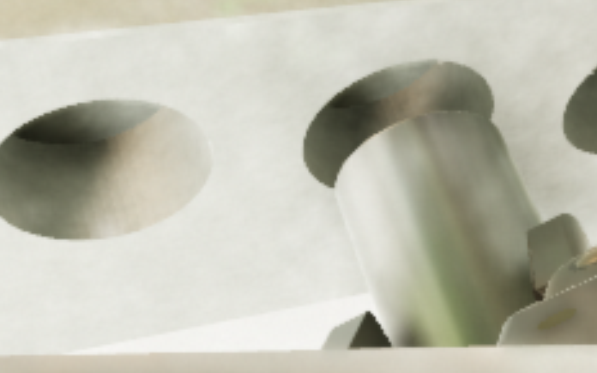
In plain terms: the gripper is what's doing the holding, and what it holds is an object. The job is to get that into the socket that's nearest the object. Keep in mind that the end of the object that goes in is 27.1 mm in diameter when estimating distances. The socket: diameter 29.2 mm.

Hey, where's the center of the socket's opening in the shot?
[400, 131]
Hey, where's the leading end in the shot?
[419, 165]
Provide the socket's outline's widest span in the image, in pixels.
200
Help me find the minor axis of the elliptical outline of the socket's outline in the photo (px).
119
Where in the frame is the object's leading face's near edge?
[399, 118]
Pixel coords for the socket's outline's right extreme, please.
[492, 93]
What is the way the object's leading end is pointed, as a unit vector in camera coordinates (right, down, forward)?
[-0.36, -0.85, 0.39]
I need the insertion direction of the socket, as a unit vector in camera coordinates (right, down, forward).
[-0.36, -0.83, 0.42]
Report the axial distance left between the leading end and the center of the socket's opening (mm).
1.8
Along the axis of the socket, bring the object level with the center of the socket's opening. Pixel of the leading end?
[415, 156]
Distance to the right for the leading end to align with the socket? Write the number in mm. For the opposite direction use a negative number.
-0.6
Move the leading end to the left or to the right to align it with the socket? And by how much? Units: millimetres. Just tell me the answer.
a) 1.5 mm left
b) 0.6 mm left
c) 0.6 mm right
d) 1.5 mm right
b
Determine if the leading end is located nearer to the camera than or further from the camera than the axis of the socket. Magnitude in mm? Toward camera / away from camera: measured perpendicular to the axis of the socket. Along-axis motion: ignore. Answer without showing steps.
7.5 mm further
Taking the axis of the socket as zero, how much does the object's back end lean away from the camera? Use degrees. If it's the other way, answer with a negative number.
2
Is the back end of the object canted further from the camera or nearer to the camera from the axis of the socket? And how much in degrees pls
2° further
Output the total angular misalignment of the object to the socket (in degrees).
2
